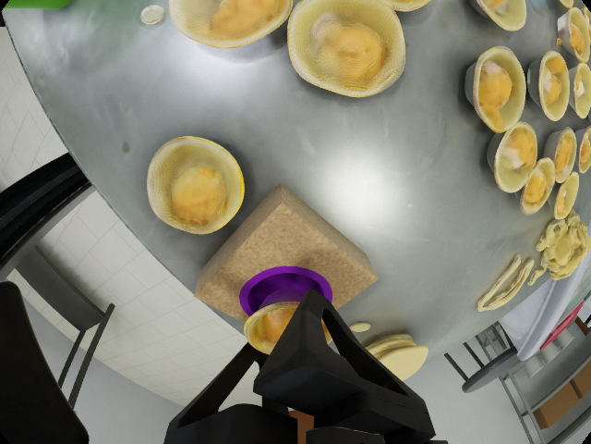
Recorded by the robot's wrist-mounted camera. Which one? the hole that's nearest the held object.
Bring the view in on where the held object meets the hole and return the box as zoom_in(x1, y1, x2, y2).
zoom_in(230, 210, 360, 340)
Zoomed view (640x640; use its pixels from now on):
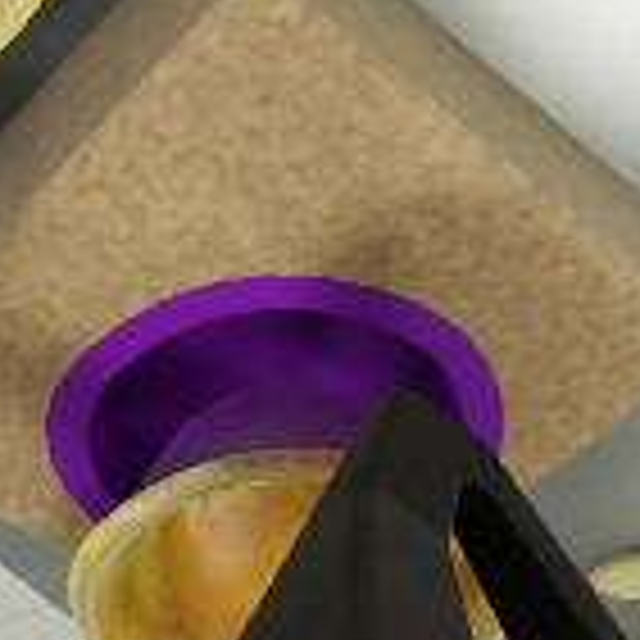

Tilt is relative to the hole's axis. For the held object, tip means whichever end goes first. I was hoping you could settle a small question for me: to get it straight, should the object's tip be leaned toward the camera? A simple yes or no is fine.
Yes

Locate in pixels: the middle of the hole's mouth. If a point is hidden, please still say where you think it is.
(278, 448)

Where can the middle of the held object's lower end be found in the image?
(285, 470)

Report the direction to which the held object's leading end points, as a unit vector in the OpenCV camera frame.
[-0.09, -0.43, 0.90]

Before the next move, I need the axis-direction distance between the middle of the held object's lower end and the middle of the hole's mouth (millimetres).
2.8 mm

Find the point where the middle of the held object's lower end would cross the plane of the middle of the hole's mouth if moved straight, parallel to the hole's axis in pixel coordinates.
(283, 454)

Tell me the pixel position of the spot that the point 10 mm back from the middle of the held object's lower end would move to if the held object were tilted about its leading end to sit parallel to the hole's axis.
(291, 531)
